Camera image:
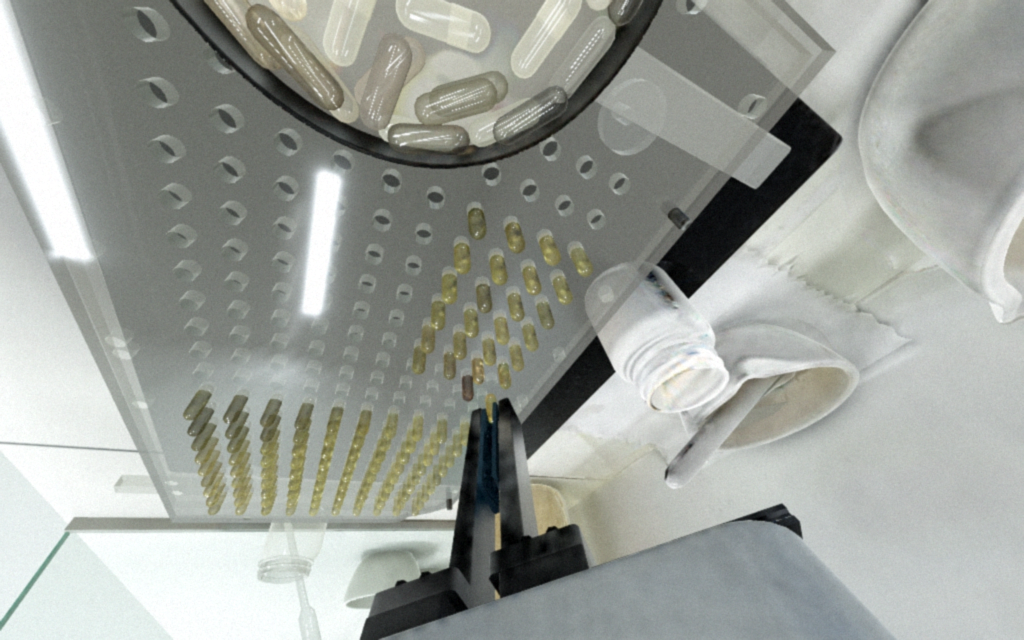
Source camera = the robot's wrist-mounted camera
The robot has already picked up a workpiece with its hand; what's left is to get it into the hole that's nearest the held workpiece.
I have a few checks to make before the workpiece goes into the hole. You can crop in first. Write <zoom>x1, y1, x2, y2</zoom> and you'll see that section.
<zoom>450, 340, 550, 440</zoom>
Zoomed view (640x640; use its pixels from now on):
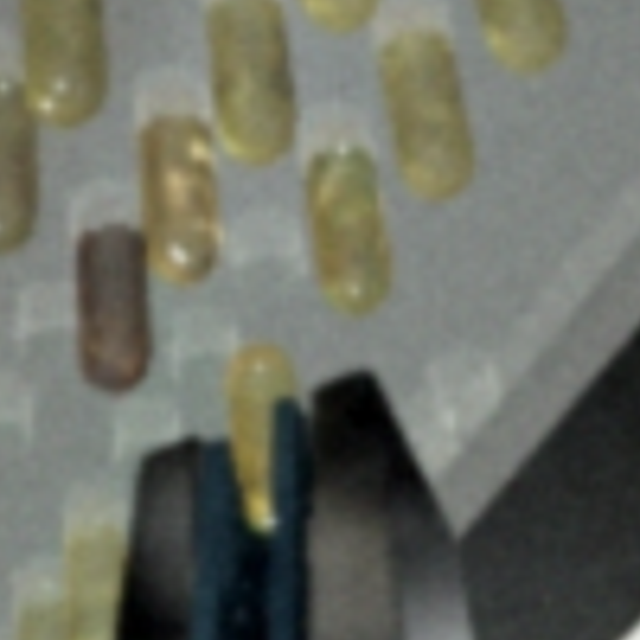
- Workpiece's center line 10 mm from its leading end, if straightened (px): (267,449)
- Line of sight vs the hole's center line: 53.6°
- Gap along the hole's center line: 6.4 mm
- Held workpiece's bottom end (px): (256,352)
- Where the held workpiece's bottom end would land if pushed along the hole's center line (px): (250,293)

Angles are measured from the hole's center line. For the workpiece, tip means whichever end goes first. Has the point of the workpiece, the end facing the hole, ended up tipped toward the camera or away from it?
Away from it
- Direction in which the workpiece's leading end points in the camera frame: [-0.15, -0.55, 0.82]
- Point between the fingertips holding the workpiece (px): (298,500)
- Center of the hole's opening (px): (270,275)

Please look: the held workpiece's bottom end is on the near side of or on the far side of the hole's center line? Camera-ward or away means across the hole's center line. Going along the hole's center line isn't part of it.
Far side

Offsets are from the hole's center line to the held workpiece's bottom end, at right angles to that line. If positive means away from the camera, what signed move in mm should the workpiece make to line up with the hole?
-2.4 mm
